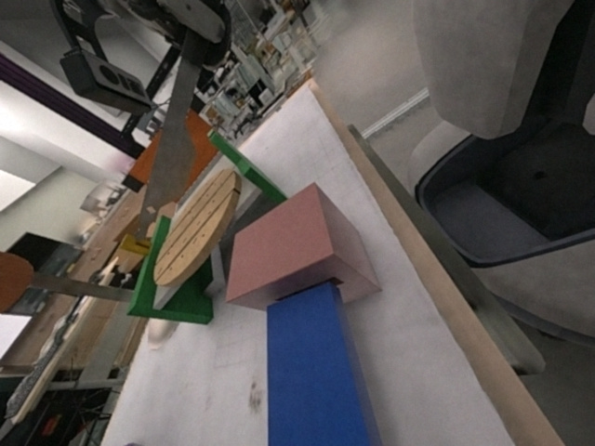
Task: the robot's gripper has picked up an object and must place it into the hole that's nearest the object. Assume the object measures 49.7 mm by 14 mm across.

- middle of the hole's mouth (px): (308, 291)
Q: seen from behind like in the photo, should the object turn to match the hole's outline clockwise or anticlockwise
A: anticlockwise
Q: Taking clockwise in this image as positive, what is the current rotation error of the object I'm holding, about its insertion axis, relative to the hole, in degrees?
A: +3°
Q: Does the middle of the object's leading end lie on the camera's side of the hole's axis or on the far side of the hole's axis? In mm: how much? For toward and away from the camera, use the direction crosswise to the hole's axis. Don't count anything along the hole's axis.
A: 3.8 mm to the camera's side
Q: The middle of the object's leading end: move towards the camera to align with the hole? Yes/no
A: no
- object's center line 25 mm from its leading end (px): (307, 341)
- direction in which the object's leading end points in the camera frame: [-0.12, -0.74, 0.66]
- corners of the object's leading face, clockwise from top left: (266, 305), (329, 281), (339, 287), (279, 309)
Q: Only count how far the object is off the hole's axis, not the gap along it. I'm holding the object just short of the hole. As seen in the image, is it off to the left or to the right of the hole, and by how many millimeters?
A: To the left, 4.9 mm
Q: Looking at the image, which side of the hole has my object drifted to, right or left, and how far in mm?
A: Left, 4.9 mm
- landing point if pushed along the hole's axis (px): (300, 290)
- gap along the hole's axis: 4.3 mm
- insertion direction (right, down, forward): [-0.10, -0.75, 0.65]
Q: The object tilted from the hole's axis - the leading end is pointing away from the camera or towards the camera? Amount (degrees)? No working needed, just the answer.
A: 1° away
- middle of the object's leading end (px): (301, 297)
